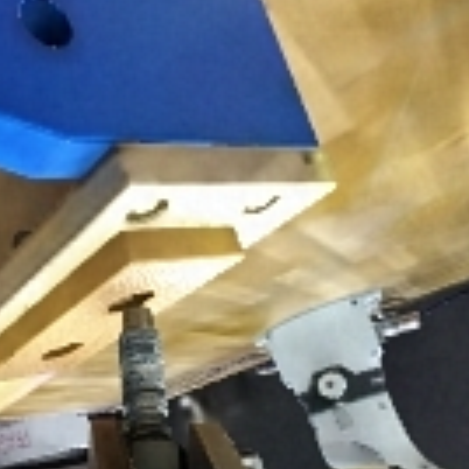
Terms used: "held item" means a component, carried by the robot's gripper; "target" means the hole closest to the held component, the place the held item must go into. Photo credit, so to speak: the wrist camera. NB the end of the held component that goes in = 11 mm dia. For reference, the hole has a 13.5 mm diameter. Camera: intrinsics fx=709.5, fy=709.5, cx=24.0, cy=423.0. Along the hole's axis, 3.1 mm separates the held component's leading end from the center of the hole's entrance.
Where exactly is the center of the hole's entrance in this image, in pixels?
(131, 302)

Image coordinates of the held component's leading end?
(136, 313)

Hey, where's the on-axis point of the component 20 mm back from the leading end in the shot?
(142, 377)

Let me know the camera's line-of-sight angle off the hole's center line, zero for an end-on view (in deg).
75

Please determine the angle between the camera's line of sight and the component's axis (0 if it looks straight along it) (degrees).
57

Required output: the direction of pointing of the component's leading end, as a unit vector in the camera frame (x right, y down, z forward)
[-0.01, -0.91, 0.42]

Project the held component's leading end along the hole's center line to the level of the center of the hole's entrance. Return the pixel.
(133, 302)

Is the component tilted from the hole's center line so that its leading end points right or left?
right

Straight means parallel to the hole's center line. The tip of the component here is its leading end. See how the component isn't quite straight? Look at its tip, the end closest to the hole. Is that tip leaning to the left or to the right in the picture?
Right

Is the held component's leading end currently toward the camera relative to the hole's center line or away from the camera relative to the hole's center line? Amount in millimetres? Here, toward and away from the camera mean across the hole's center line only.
Can't tell exactly from this view: probably between 9.0 mm toward and 7.0 mm away. I'd look again from closer, or from another side.

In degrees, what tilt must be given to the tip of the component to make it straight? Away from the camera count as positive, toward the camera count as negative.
-20°

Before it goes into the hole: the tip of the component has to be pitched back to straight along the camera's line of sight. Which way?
Toward the lens
